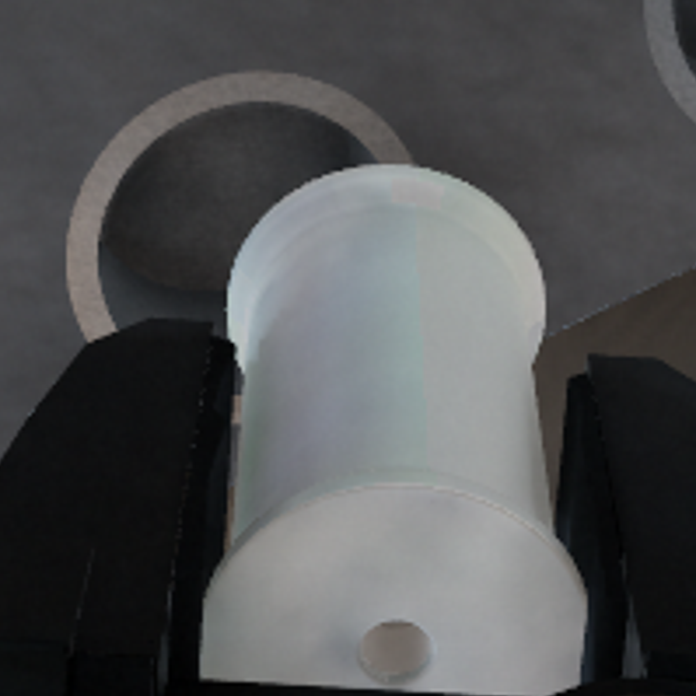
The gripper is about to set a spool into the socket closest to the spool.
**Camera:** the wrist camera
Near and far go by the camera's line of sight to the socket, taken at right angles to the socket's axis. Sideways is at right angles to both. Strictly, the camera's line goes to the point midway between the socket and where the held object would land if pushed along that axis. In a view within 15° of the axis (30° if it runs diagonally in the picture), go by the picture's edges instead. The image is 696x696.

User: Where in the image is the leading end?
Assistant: x=386, y=304
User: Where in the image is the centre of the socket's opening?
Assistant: x=251, y=249
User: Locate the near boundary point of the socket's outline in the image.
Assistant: x=188, y=118
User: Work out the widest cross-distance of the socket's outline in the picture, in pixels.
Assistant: 310 px
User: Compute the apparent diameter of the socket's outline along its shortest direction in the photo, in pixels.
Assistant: 285 px
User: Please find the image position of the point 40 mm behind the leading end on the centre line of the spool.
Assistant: x=394, y=583
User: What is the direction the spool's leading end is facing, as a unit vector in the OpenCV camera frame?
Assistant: [-0.03, -0.32, 0.95]
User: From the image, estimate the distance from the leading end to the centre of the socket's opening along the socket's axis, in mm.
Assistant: 19 mm
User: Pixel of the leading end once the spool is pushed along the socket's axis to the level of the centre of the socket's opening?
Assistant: x=348, y=235
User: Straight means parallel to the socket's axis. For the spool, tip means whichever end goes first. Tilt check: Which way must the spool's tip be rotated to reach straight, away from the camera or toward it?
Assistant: The tip must be rotated 4.6° away from the camera.
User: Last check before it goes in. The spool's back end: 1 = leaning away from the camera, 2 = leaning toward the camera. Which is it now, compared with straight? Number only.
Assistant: 1
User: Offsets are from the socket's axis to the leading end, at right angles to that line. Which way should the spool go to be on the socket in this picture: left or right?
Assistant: left
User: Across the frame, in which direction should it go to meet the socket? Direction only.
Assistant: left
